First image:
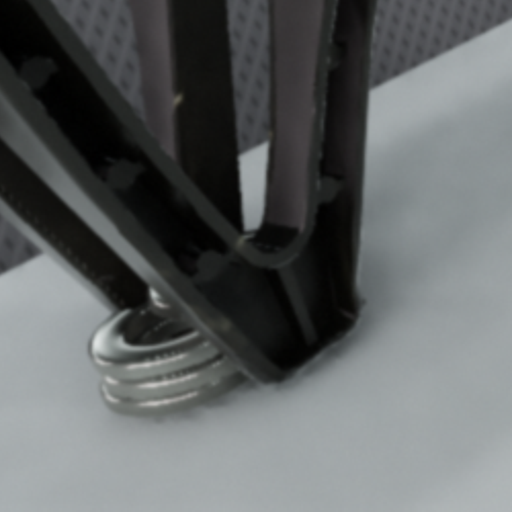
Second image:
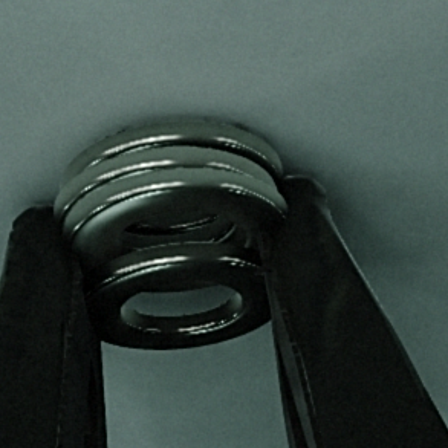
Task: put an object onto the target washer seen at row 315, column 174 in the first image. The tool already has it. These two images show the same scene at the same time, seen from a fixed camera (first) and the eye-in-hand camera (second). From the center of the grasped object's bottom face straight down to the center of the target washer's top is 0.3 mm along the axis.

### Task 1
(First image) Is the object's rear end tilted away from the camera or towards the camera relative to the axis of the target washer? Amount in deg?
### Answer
0.5 degrees away
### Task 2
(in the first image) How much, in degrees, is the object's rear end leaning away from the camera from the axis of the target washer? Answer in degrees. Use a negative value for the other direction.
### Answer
0.5
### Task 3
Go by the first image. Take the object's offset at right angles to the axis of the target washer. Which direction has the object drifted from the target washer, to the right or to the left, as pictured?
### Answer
It has drifted to the right.
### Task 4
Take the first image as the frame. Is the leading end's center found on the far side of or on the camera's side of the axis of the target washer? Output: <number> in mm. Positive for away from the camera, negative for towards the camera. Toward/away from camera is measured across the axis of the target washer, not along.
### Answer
3
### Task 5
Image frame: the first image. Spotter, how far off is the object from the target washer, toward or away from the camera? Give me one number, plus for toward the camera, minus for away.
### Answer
-3 mm
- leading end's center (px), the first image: [235, 279]
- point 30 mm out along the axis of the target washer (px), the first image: [87, 54]
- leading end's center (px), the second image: [179, 290]
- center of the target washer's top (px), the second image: [178, 245]
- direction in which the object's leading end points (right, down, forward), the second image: [-0.11, -0.84, 0.53]
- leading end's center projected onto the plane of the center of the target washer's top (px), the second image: [179, 286]
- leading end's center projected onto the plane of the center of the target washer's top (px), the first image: [236, 281]
